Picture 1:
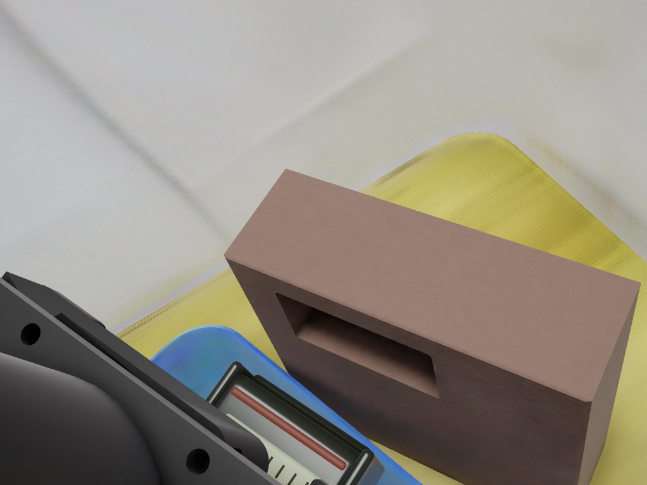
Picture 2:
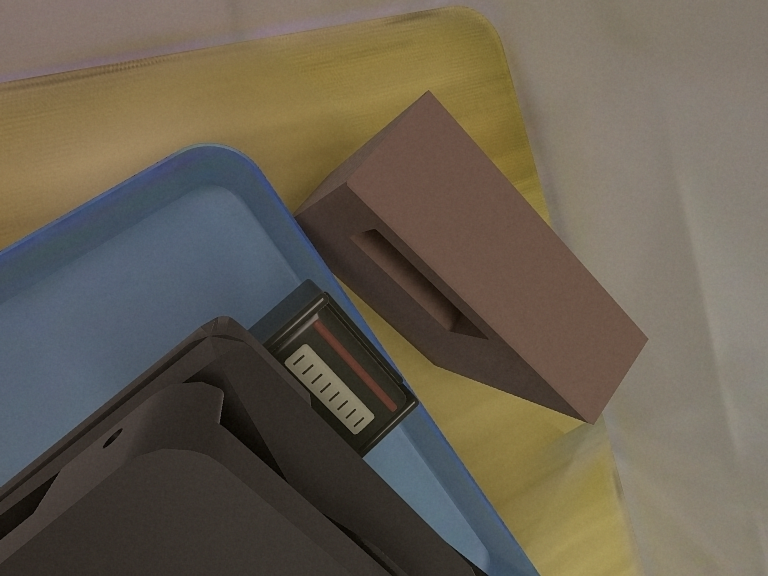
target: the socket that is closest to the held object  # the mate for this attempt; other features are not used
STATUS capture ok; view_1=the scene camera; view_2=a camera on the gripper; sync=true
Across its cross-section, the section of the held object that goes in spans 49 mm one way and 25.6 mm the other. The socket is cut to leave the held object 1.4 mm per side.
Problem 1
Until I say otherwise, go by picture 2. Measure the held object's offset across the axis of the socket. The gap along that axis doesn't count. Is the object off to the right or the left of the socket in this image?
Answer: The left
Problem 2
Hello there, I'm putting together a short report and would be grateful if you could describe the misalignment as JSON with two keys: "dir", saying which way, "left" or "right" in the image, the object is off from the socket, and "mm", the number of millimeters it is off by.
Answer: {"dir": "left", "mm": 2.3}
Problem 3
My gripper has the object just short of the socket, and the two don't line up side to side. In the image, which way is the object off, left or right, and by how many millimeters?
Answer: Left, 2.3 mm
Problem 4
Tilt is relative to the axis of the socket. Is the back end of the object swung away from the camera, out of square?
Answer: Yes
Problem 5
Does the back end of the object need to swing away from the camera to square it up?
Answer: No
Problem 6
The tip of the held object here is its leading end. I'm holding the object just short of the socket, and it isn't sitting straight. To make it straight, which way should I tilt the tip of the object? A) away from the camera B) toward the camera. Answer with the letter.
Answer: A
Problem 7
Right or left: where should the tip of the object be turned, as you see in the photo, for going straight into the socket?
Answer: left
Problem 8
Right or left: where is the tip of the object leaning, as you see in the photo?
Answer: right
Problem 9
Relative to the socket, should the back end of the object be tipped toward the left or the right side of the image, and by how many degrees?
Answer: Toward the right side, 9 degrees
